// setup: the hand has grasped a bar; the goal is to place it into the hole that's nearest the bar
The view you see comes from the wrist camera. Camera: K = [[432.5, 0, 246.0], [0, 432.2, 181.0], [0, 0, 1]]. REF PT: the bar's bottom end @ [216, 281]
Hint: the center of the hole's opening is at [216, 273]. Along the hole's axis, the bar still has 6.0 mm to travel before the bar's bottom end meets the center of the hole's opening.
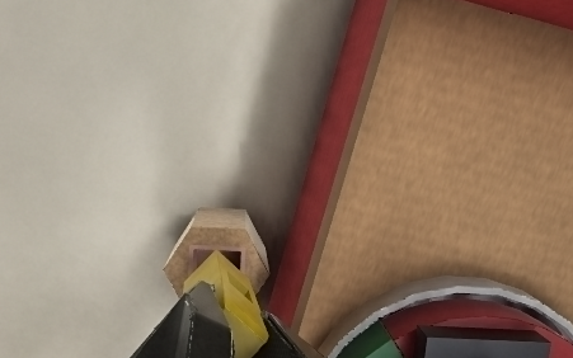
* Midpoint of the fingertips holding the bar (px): [233, 305]
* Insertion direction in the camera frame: [-0.01, -0.16, 0.99]
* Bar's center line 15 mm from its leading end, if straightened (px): [213, 302]
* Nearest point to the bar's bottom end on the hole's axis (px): [215, 280]
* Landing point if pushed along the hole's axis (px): [217, 273]
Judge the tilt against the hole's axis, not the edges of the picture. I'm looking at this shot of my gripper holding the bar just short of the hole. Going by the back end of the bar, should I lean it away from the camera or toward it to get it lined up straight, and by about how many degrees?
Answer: Away from the camera, 3°
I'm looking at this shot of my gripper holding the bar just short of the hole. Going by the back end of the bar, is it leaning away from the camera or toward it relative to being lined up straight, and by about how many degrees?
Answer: Toward the camera, 3°
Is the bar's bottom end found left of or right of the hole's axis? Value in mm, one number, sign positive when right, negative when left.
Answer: +0.4
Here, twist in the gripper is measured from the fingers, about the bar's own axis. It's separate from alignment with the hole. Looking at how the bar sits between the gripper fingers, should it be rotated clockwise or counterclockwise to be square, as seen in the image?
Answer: Counterclockwise
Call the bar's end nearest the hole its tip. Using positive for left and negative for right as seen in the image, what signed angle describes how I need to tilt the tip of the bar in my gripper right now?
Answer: -6°
